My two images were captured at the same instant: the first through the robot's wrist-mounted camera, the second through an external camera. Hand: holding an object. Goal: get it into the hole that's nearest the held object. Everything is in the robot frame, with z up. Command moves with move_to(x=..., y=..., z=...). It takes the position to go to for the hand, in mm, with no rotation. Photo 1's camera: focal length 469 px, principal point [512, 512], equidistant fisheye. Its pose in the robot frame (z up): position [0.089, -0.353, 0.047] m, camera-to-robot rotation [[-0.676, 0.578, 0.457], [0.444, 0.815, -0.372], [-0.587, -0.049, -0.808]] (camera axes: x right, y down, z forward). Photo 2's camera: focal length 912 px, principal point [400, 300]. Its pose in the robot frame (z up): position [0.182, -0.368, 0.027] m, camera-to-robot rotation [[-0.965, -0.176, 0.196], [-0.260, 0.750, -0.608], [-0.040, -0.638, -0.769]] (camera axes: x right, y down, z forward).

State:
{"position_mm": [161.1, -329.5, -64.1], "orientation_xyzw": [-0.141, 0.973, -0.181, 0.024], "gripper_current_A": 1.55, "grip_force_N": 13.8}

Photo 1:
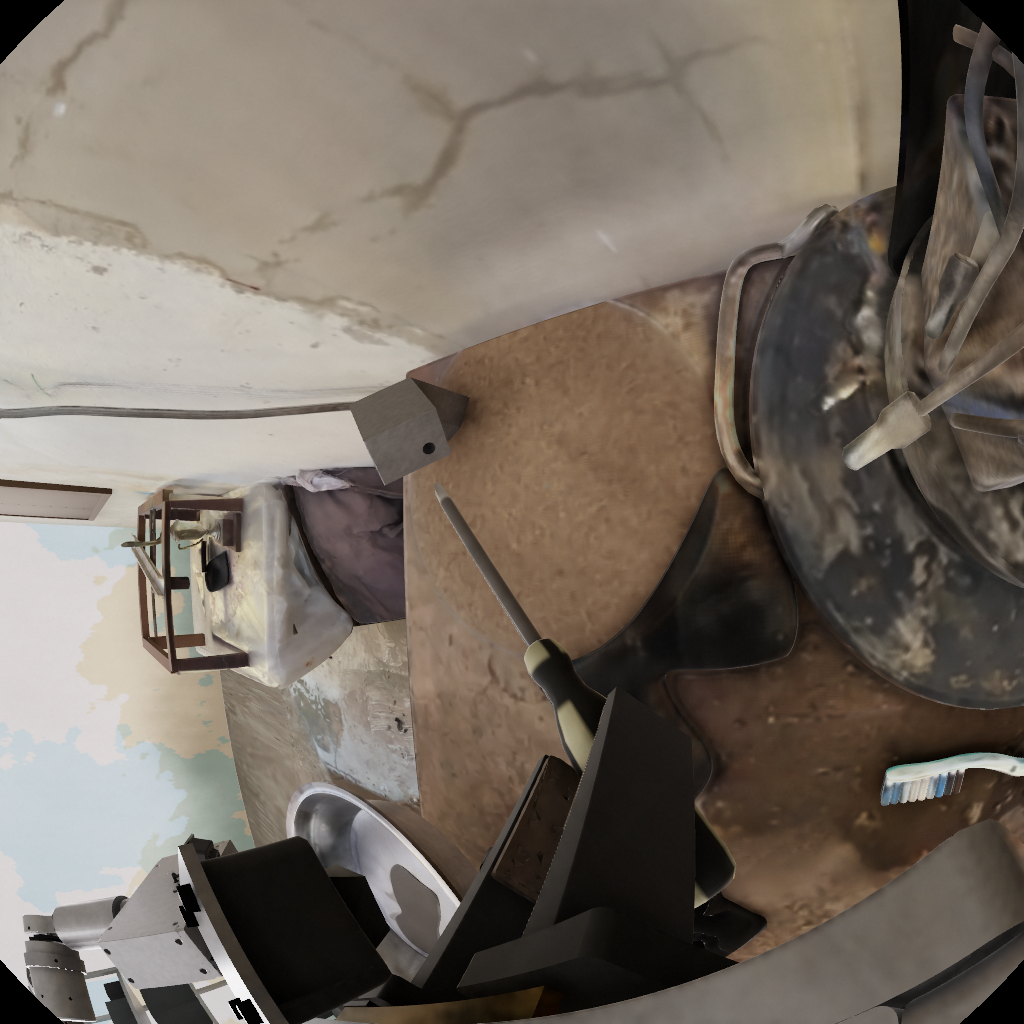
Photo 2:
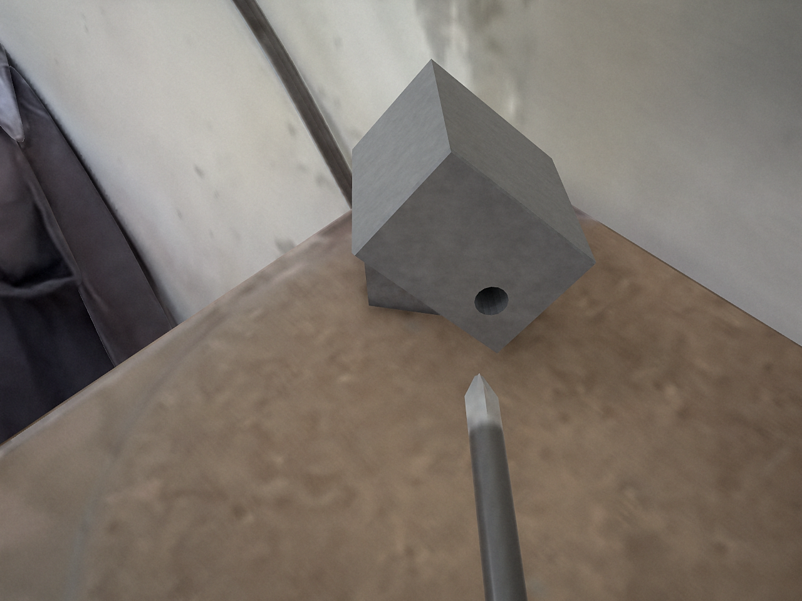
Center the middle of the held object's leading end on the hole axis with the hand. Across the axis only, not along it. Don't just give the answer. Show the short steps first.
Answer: Now at [161.1, -329.5, -64.1]
Move by [-5.5, -0.7, -3.5]
x: 161.1 - 5.5 = 155.6
y: -329.5 - 0.7 = -330.2
z: -64.1 - 3.5 = -67.6
Final answer: move_to(x=155.6, y=-330.2, z=-67.6)
